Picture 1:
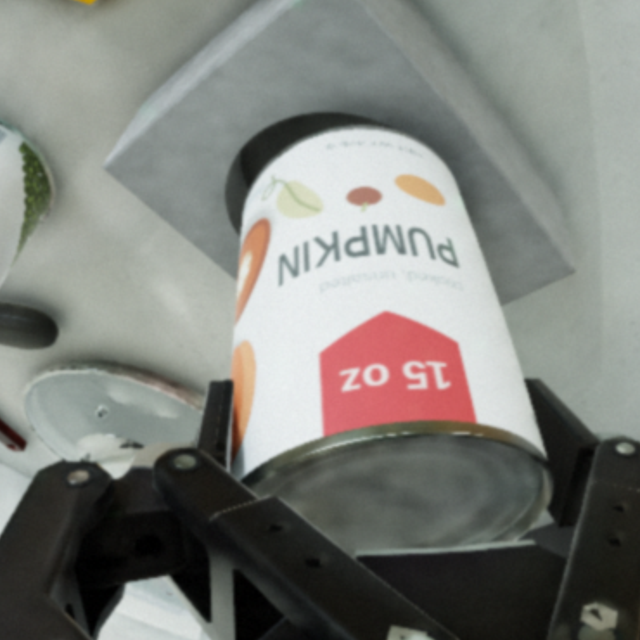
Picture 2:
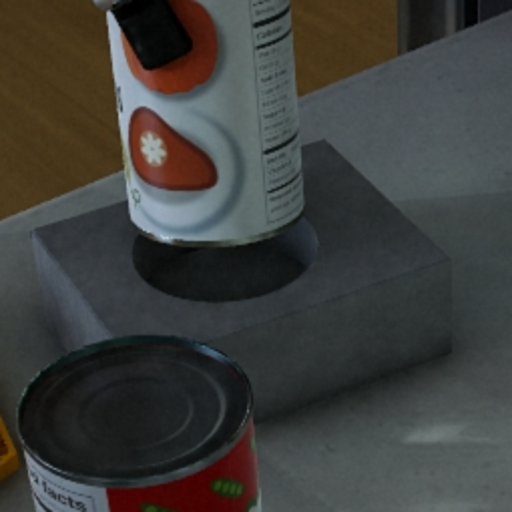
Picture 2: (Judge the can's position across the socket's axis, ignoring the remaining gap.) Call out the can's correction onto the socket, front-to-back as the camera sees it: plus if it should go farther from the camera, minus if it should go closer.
-9 mm
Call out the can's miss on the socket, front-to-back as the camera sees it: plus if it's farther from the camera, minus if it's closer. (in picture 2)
+9 mm
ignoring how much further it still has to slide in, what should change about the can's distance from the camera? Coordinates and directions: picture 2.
make it closer
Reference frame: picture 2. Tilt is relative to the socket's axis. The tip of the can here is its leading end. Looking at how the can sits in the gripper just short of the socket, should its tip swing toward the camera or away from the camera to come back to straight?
Its tip should swing 11° away from the camera.
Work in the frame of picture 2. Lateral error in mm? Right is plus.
-2 mm
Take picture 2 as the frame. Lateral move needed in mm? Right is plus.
2 mm
